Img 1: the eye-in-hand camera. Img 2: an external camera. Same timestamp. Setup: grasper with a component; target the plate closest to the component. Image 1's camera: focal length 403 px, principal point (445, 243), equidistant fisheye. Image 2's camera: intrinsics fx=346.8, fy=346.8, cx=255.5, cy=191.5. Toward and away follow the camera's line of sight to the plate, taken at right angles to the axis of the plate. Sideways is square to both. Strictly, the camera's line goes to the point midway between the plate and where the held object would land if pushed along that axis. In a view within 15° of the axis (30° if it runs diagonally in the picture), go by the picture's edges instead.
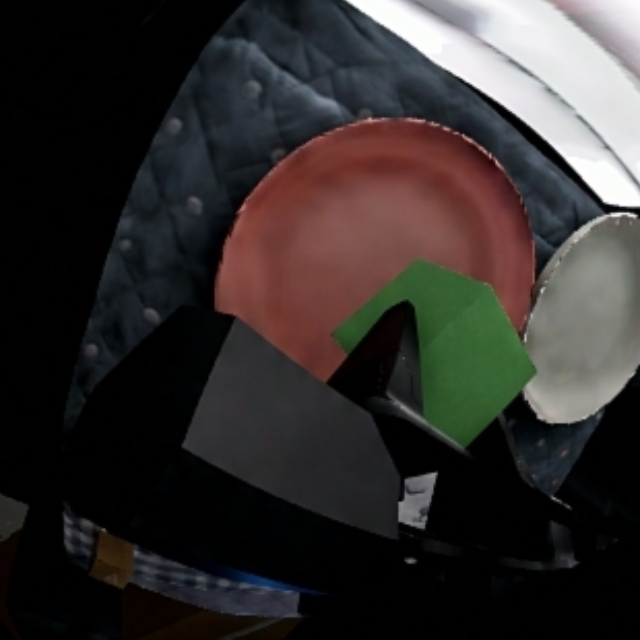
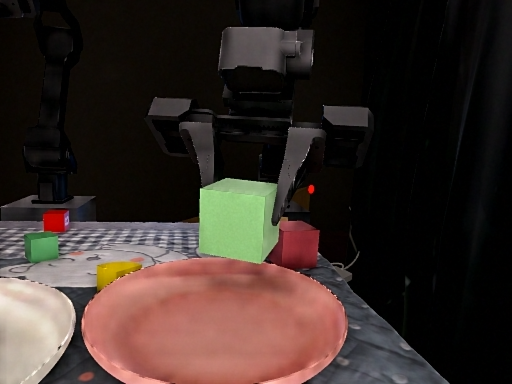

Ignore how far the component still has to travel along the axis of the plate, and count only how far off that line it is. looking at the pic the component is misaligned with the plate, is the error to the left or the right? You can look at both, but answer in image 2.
to the right

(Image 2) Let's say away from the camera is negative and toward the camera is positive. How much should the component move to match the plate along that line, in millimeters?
+7.8 mm

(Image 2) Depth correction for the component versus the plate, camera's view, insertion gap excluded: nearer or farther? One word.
nearer

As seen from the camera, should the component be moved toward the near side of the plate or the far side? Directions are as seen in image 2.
near

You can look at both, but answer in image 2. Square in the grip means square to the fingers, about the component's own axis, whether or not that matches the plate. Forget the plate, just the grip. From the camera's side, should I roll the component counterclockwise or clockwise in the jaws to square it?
counterclockwise

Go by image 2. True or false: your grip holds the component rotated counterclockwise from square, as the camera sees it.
False

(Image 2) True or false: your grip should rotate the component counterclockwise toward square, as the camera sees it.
True

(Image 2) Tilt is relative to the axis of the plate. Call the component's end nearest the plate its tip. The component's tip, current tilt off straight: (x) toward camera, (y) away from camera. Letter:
y

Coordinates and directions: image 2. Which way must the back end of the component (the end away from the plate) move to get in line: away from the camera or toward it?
Away from the camera
